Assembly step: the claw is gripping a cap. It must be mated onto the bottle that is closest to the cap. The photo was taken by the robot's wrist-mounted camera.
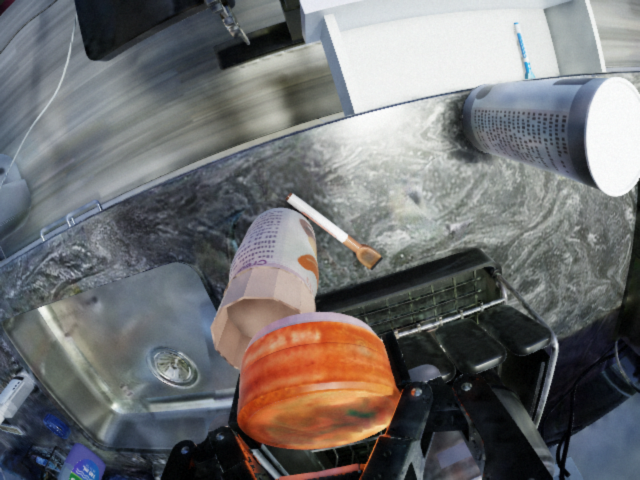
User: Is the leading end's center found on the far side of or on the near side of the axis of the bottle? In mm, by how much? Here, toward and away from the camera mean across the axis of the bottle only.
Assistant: 18.5 mm to the near side
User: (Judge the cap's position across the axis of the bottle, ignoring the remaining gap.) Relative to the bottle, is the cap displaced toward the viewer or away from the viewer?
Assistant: Toward the viewer
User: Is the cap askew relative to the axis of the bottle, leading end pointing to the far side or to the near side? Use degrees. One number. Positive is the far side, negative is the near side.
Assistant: -13
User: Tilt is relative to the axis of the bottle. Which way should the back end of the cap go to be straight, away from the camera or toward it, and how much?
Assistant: Toward the camera, 13 degrees.
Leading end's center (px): (312, 355)
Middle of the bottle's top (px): (262, 340)
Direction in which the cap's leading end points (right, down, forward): [-0.12, -0.58, 0.81]
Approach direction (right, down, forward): [-0.03, -0.37, 0.93]
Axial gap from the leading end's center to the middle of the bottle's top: 29.5 mm
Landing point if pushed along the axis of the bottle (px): (312, 321)
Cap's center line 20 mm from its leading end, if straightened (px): (313, 384)
